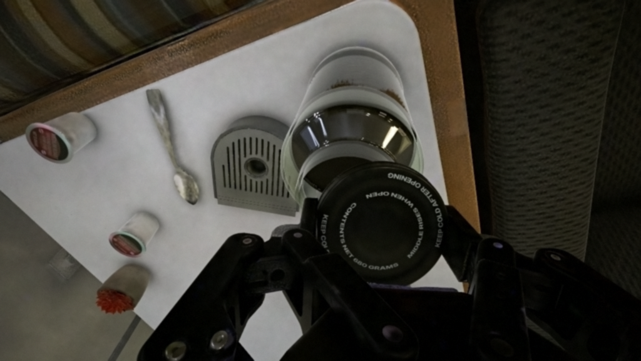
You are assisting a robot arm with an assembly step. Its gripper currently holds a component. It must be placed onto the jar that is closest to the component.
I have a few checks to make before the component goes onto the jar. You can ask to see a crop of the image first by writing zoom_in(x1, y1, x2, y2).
zoom_in(270, 90, 540, 360)
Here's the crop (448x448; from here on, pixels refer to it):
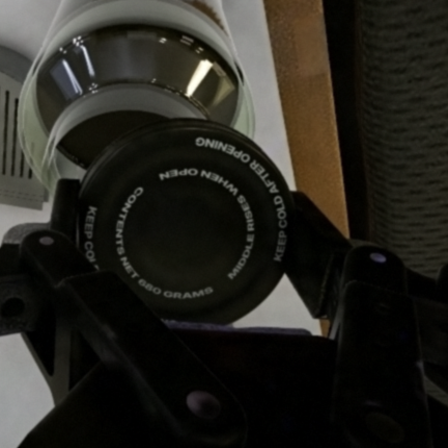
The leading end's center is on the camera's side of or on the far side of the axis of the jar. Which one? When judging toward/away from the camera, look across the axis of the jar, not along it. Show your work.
Leading end at (179, 224), jar at (130, 183)
Gap along the axis ≈ 13.8 mm
Pushed straight on, it lands at (177, 195)
Its miss has a component of 12.2 px away from the camera
Scale that way ≈ 2.36 px/mm
Offset = 12.2 / 2.36 = 5.2 mm
Final answer: far side
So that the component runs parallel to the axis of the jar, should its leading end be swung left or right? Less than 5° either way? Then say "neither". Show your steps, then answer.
Leading end at (179, 224)
10 mm back along its center line: (185, 236)
If it were straight, that would be at (180, 247)
The difference has a component of 4.3 px right
At about 3.44 px/mm, that's 4.3 / 3.44 = 1.2 mm
Its tail end leans asin(1.2 / 10) = 7° that way, so its leading end points left
Final answer: right
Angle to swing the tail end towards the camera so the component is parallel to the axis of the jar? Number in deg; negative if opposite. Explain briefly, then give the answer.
Leading end at (179, 224)
10 mm back along its center line: (185, 236)
If it were straight, that would be at (180, 247)
The difference has a component of 8.8 px towards the camera
At about 2.48 px/mm, that's 8.8 / 2.48 = 3.5 mm
Its tail end leans asin(3.5 / 10) = 20° that way, so its leading end points away from the camera
Final answer: -20
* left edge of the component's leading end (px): (71, 227)
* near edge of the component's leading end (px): (174, 117)
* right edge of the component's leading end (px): (287, 220)
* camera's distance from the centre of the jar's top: 17.2 cm
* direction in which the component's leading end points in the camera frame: [0.00, -0.23, 0.97]
